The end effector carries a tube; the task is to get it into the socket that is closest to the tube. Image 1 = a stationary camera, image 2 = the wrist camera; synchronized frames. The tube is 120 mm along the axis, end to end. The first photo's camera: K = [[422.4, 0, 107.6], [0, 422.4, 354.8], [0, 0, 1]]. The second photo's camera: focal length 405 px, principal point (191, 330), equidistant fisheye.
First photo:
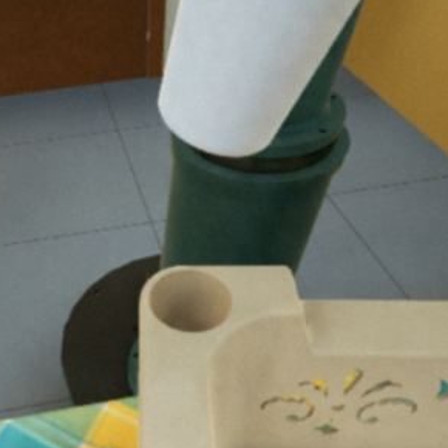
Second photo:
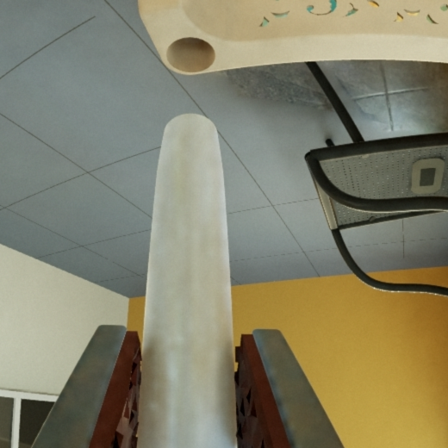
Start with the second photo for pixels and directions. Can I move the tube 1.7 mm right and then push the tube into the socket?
No. That move goes the wrong way. Swing the tube's tail end 15° away from the camera, pivoting on its leading end. Shift the tube 1.7 mm left. Then guide it straight in.
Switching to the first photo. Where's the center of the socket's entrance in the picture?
(190, 299)
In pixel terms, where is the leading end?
(215, 117)
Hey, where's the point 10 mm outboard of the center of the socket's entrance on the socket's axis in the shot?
(196, 261)
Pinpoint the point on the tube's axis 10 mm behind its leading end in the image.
(252, 28)
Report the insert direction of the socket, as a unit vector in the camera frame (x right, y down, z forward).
[0.05, 0.57, 0.82]
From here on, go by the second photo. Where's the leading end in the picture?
(190, 134)
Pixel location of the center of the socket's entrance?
(190, 55)
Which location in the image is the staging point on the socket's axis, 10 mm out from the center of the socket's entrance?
(189, 74)
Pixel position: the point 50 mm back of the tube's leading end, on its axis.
(188, 279)
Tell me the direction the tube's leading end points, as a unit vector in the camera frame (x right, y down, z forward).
[0.01, -0.90, 0.43]
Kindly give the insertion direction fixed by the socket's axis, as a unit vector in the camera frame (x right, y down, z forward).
[0.05, -0.98, 0.19]
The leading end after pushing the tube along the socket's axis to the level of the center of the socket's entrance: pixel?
(195, 56)
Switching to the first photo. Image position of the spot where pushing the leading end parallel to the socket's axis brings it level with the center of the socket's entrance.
(186, 305)
